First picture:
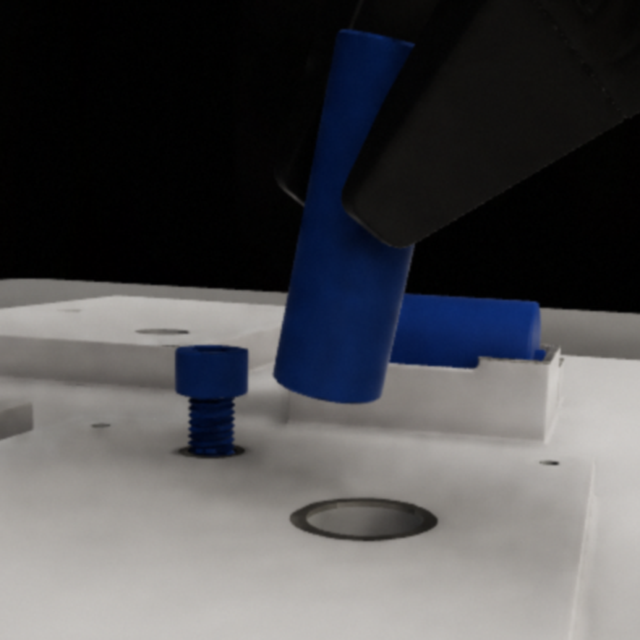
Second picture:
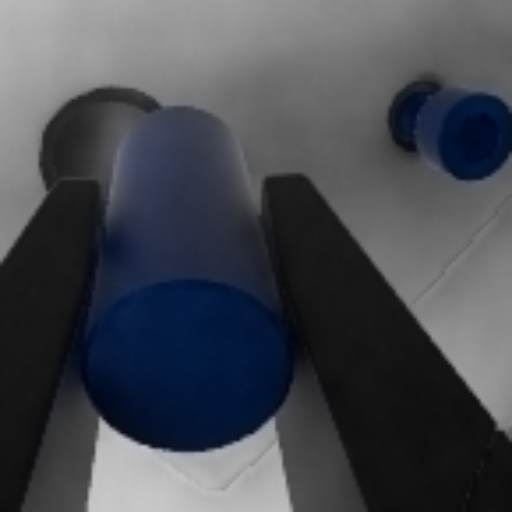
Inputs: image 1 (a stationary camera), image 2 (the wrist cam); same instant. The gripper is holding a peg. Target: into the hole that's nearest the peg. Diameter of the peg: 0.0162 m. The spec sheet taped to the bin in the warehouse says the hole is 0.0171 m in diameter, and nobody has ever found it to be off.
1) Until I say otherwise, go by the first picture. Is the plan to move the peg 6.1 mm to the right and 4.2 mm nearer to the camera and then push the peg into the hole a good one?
No. Swing the peg's tail end 10 deg to the left and 6 deg further from the camera, pivoting on its leading end. Then make that move, and push it straight in.
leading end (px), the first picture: [327, 386]
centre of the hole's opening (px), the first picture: [365, 517]
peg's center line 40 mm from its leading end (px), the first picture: [383, 111]
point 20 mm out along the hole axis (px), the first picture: [369, 383]
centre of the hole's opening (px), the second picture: [111, 159]
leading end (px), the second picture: [179, 165]
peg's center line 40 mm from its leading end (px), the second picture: [185, 318]
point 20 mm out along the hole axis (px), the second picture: [129, 195]
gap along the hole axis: 18.6 mm
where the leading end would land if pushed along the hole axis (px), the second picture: [156, 136]
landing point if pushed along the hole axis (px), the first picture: [324, 509]
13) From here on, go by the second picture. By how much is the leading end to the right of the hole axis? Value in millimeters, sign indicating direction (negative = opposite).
6.6
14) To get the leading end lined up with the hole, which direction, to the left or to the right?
left
